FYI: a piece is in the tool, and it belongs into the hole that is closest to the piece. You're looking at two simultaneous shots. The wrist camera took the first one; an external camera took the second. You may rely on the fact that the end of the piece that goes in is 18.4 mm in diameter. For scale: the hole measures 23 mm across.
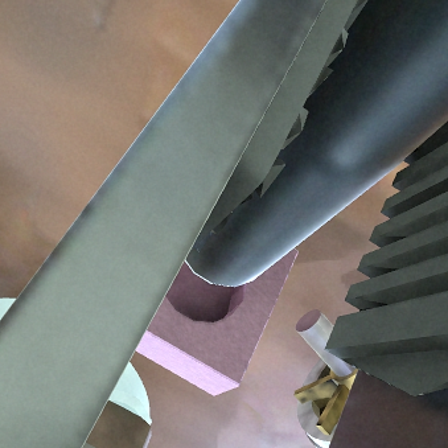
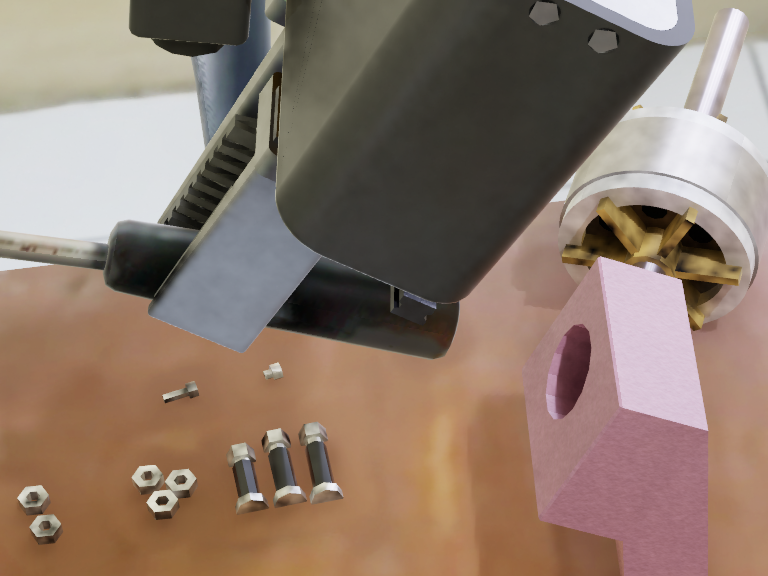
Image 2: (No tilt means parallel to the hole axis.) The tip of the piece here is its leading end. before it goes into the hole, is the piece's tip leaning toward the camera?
yes

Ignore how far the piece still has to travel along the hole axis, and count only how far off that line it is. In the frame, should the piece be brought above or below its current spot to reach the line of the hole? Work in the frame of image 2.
Below

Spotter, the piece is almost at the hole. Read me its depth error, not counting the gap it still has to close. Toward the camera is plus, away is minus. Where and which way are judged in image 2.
+8.2 mm

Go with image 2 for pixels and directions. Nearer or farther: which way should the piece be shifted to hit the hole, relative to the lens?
Farther

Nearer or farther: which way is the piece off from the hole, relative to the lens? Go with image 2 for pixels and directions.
Nearer

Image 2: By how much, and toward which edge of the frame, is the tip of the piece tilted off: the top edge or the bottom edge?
5° toward the top edge

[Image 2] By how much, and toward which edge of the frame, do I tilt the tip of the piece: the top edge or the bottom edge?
5° toward the bottom edge
